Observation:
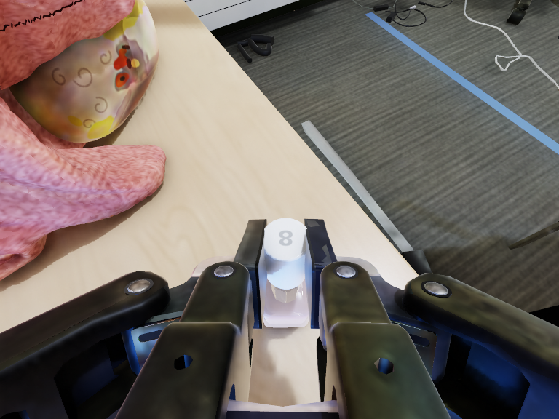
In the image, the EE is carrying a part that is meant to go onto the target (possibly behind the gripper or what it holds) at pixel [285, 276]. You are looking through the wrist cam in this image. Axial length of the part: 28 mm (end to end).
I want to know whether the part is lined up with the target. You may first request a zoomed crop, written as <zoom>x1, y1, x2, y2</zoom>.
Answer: <zoom>250, 210, 350, 310</zoom>
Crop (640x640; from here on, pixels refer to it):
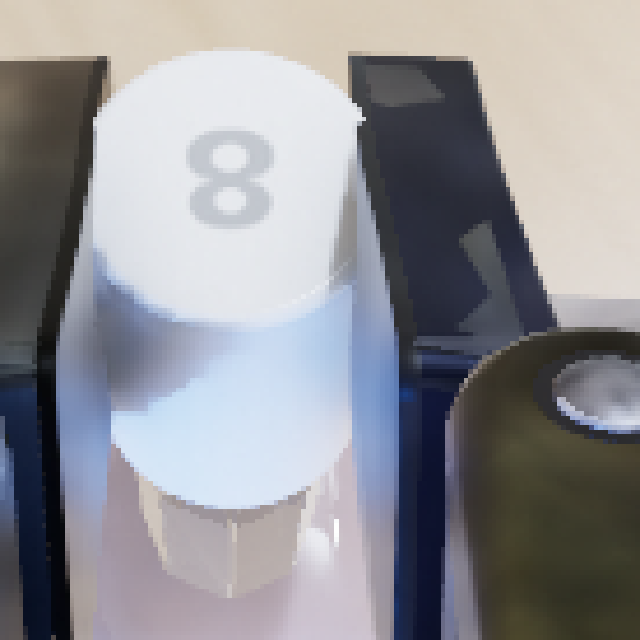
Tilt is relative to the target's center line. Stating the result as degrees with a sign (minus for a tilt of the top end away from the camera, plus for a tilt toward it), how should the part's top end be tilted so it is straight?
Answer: +5.4°
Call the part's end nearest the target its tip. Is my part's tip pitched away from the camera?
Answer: No.
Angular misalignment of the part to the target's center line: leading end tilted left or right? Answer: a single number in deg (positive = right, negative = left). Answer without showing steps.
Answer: 0.5
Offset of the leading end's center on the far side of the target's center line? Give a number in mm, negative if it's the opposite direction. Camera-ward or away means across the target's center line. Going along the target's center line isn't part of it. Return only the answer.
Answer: 2.2
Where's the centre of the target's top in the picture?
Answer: (231, 426)
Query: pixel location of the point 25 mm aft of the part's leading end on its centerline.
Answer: (229, 200)
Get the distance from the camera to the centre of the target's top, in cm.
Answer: 12.6 cm
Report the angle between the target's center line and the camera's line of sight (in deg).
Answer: 15.3 degrees
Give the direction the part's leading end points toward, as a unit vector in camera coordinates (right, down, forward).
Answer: [0.02, 0.56, 0.83]
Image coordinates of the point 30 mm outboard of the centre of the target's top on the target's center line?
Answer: (233, 273)
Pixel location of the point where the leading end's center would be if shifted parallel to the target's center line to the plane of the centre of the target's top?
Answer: (231, 394)
